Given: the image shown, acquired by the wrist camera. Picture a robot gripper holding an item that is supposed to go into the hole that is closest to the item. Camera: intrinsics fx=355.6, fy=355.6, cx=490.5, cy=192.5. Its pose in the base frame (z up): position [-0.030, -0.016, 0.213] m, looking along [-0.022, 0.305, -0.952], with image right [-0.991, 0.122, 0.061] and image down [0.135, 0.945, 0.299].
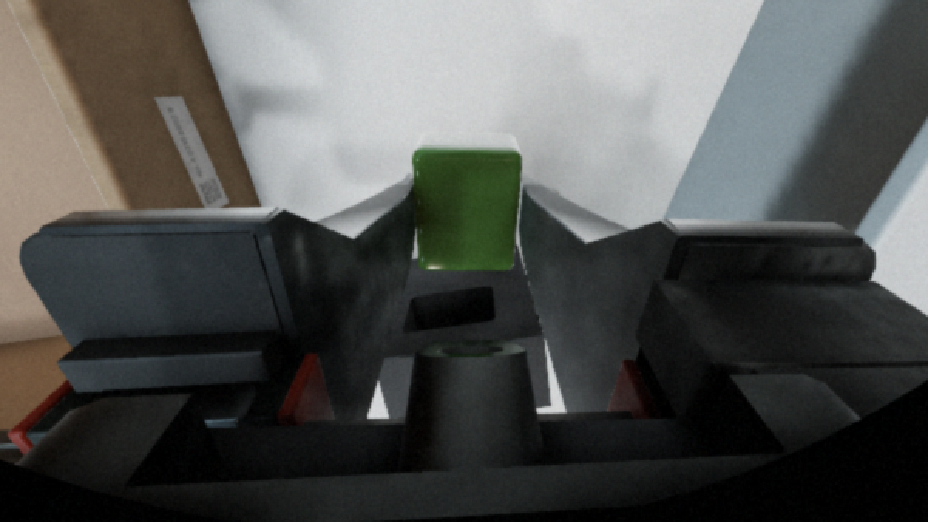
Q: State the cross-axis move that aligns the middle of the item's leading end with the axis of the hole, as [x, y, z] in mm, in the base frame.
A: [9.6, 0.1, -0.1]

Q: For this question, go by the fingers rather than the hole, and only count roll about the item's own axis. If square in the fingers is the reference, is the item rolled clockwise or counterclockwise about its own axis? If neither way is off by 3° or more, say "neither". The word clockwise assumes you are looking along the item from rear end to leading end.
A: neither

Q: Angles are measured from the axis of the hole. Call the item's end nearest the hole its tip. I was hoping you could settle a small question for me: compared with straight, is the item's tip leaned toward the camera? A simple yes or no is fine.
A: No

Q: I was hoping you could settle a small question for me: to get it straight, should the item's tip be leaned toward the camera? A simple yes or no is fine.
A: Yes

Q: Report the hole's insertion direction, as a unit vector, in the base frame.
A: [-0.01, 1.00, 0.00]

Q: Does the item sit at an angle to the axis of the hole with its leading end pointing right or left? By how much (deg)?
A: Left, 8°

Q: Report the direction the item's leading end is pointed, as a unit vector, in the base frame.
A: [0.15, 0.98, -0.15]
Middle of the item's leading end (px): (466,254)
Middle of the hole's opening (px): (450,307)
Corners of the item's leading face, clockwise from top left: (426,238), (506,239), (512,273), (419,273)
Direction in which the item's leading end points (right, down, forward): [-0.04, 0.90, 0.43]
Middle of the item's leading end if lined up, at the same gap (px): (440,258)
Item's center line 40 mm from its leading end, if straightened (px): (448,149)
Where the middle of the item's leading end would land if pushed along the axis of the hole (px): (474,304)
